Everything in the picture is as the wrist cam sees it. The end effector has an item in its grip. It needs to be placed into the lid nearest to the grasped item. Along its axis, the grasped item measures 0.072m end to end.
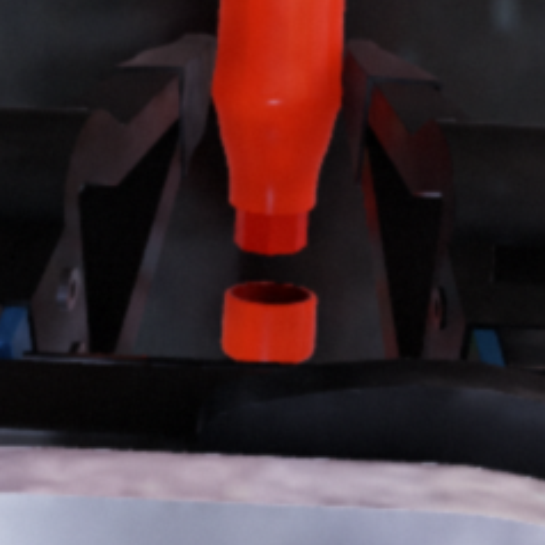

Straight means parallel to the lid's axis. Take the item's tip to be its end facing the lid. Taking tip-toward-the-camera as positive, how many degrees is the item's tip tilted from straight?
-7 degrees
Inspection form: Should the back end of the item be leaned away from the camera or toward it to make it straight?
The back end should be leaned 7° away from the camera.
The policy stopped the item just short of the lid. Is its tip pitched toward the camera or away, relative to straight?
Its tip is pitched away from the camera.
